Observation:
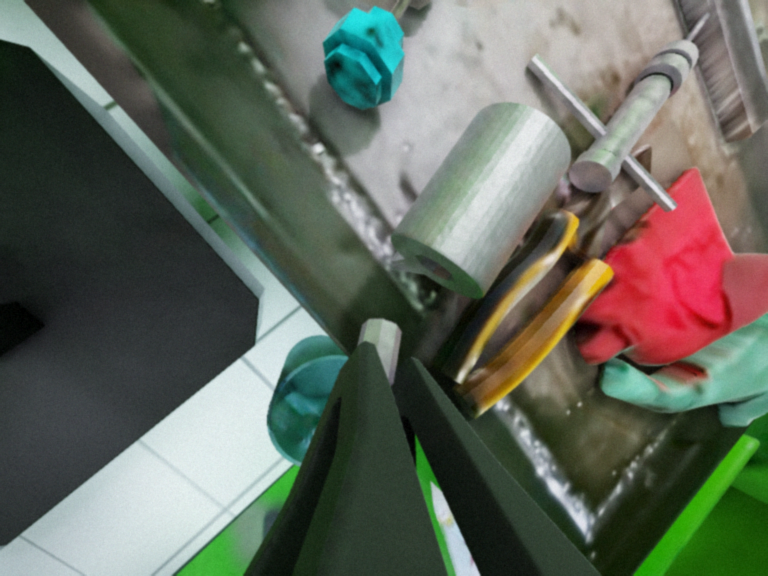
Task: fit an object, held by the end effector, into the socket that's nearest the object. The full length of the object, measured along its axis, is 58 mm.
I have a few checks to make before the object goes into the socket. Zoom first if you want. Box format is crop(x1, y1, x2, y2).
crop(310, 200, 490, 380)
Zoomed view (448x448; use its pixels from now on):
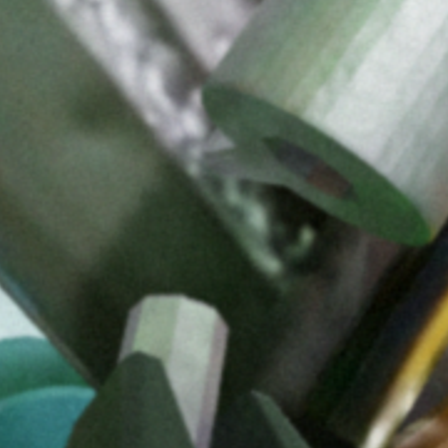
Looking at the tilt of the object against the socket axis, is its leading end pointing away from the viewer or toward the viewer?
away
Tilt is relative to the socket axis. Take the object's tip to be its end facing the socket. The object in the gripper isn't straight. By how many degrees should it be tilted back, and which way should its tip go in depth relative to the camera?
26°, tip toward the camera
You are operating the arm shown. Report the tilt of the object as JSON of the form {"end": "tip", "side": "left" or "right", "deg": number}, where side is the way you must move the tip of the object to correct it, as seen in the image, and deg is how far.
{"end": "tip", "side": "right", "deg": 22}
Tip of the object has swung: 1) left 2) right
1
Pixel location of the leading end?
[179, 314]
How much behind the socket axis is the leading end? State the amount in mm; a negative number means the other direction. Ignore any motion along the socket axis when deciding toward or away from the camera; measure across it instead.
-0.2
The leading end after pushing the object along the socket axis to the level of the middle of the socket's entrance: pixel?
[289, 154]
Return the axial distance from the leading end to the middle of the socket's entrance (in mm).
24.5 mm
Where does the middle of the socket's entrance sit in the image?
[310, 169]
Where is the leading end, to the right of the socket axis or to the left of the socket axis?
left
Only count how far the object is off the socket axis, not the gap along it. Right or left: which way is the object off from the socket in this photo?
It's off to the left.
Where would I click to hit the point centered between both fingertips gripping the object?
[173, 406]
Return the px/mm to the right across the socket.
7.9
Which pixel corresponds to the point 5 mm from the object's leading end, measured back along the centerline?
[172, 351]
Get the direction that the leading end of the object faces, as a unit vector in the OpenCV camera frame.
[0.17, -0.84, 0.51]
